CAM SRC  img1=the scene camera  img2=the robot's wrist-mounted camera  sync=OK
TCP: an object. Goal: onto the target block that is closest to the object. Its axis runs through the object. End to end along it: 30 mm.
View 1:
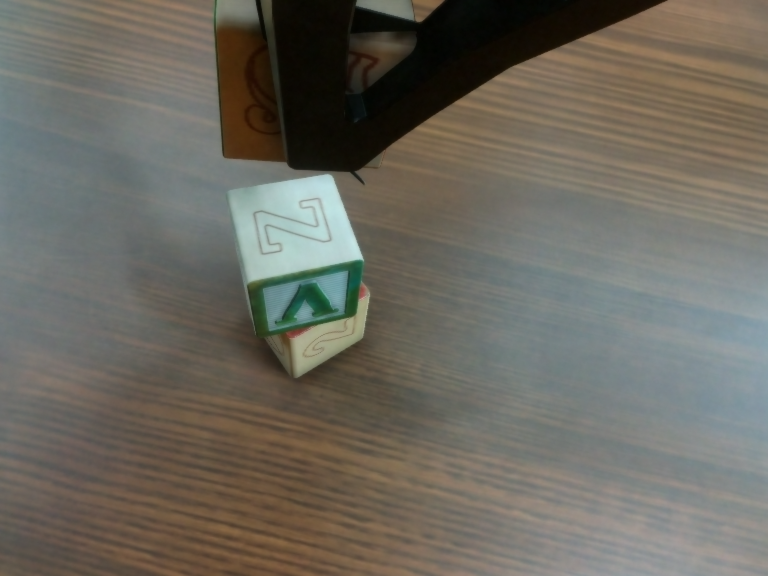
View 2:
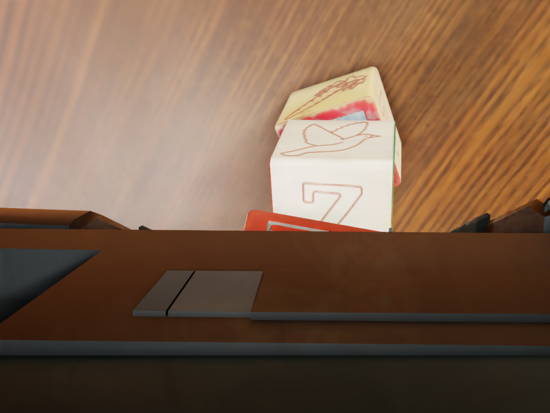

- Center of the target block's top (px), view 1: (292, 223)
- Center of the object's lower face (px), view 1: (301, 109)
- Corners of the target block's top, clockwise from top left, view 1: (224, 189), (332, 172), (364, 259), (246, 283)
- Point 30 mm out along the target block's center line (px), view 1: (288, 133)
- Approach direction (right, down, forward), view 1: [-0.11, 0.54, 0.84]
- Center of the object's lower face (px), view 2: (311, 286)
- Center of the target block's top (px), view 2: (331, 214)
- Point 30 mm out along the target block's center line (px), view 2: (316, 283)
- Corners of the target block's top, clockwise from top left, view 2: (267, 160), (394, 162), (391, 267), (274, 261)
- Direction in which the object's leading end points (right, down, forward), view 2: [0.06, -0.41, 0.91]
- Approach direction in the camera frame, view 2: [0.18, -0.47, 0.86]
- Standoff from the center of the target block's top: 36 mm
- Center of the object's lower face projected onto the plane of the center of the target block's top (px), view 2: (329, 204)
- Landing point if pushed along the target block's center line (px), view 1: (304, 220)

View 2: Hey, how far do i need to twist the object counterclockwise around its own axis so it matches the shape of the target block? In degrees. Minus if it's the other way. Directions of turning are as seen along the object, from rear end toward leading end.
12

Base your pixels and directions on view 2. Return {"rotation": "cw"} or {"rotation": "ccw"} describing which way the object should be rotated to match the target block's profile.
{"rotation": "ccw"}

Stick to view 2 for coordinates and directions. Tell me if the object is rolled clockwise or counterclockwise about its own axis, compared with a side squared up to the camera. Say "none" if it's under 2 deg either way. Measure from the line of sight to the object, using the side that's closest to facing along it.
Clockwise

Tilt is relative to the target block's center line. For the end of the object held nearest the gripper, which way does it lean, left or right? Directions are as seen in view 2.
right

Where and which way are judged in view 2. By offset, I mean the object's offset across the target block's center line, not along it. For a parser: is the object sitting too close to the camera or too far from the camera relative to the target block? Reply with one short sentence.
It is too close to the camera.

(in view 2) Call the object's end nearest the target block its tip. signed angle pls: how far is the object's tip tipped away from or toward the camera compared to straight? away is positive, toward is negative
+5°

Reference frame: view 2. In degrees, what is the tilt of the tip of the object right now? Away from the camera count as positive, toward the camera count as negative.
+5°
